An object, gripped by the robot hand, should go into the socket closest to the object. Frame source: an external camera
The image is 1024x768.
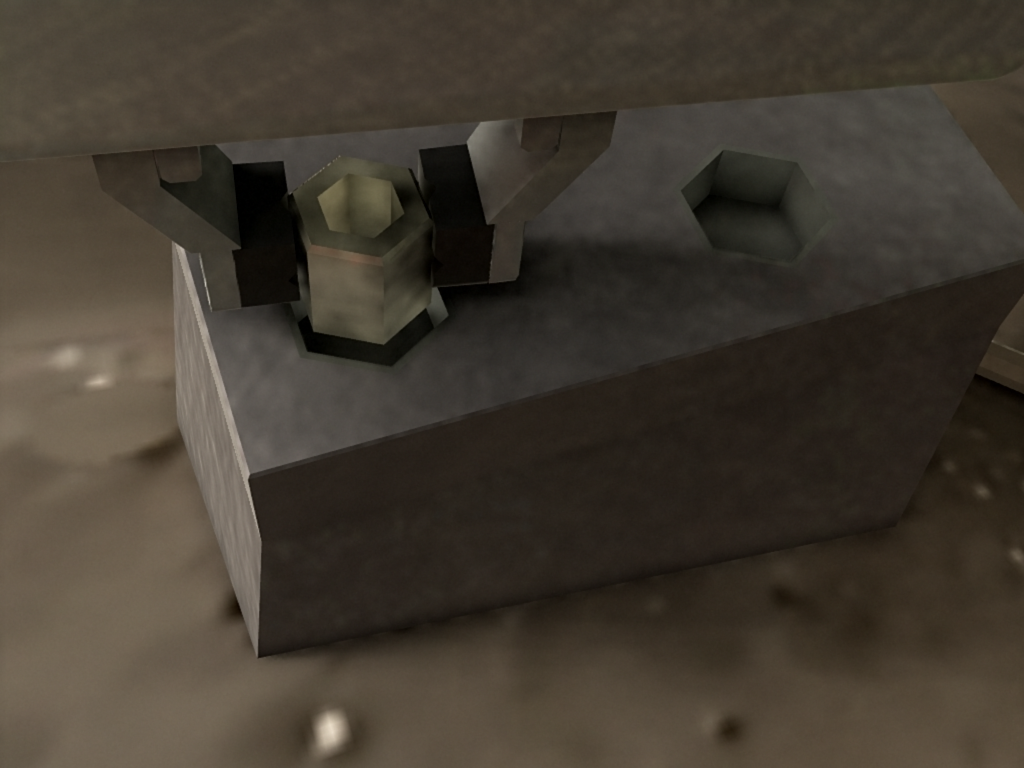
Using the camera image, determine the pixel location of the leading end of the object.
(362, 290)

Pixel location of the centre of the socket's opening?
(366, 300)

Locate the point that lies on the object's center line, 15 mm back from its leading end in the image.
(361, 233)

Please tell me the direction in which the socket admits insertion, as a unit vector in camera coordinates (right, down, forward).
[-0.08, 0.52, 0.85]

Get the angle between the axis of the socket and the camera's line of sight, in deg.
35

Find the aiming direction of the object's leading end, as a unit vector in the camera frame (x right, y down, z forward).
[-0.09, 0.54, 0.83]

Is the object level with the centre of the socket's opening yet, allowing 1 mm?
Yes

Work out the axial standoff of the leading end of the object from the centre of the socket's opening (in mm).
0.6

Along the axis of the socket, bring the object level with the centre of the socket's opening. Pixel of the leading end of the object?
(363, 291)

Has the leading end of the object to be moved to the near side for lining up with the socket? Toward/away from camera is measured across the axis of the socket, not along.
Yes

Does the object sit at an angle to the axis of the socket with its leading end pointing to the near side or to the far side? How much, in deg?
1° to the near side

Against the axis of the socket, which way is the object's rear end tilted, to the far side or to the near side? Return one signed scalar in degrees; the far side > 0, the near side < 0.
1

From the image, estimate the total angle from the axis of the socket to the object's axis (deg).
1
